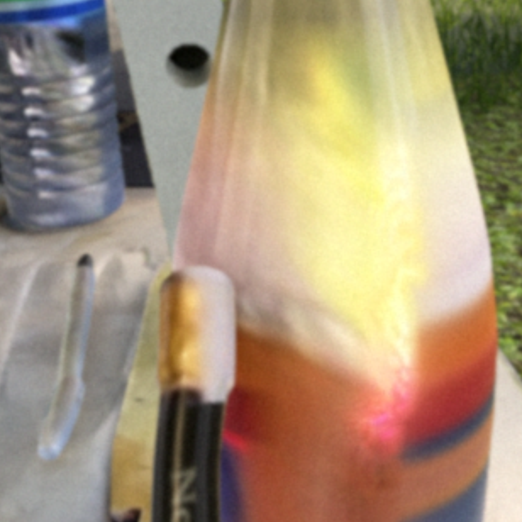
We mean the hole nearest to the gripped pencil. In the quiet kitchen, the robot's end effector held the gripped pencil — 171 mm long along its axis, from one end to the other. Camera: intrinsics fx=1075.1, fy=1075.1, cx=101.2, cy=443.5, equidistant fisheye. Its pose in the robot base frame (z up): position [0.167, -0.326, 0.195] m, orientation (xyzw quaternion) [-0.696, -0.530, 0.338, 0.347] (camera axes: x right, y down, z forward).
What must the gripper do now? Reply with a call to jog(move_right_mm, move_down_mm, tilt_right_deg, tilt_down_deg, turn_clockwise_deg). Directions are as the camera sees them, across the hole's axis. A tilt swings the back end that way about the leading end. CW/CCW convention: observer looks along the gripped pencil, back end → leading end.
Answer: jog(0.1, -0.3, -2, -27, 0)
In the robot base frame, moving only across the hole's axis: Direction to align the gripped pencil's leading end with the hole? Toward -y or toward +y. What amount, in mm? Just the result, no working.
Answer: +y, 0.2 mm
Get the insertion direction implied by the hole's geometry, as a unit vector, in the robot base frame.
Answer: [-0.96, 0.28, 0.00]
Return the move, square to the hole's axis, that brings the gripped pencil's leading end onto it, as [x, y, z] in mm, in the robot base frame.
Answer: [0.0, 0.2, 0.3]
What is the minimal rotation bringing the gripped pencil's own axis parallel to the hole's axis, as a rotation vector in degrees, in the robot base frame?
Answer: [-8, -26, 1]
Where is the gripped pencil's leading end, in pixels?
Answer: (196, 286)
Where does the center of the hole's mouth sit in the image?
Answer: (189, 66)
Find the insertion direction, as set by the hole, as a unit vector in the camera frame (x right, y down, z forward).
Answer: [0.07, -0.54, 0.84]
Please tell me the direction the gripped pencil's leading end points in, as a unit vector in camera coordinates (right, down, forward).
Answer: [0.03, -0.87, 0.50]
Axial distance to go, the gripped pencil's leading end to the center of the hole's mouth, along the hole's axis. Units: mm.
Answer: Hard to tell from nearly end-on: probably 140 to 173 mm. A look from the side would settle it.
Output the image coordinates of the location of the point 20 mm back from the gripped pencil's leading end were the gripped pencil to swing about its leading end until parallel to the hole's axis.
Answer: (198, 344)
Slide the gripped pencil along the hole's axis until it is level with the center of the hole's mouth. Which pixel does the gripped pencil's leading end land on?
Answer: (188, 67)
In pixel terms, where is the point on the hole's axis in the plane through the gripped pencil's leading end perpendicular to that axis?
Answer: (197, 284)
